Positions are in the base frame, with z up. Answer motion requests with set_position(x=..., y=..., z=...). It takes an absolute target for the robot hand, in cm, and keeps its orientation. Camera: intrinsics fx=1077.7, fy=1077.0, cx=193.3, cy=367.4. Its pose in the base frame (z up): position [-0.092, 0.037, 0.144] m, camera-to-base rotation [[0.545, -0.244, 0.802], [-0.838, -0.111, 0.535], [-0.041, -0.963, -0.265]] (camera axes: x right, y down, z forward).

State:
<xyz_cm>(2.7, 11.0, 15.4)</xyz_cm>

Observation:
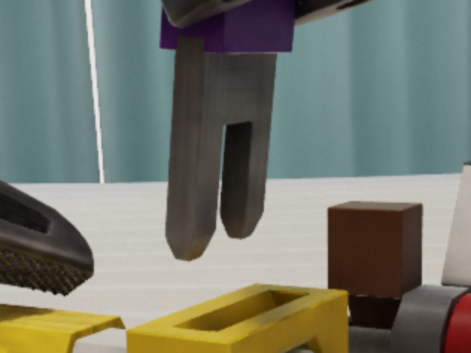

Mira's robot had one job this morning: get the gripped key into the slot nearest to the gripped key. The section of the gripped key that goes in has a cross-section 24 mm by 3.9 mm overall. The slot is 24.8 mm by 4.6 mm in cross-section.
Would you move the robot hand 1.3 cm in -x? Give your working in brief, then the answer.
Now at (2.7, 11.0, 15.4)
Move by (-1.3, 0.0, 0.0)
x: 2.7 - 1.3 = 1.4
y: 11.0 + 0.0 = 11.0
z: 15.4 + 0.0 = 15.4
Final answer: set_position(x=1.4, y=11.0, z=15.4)
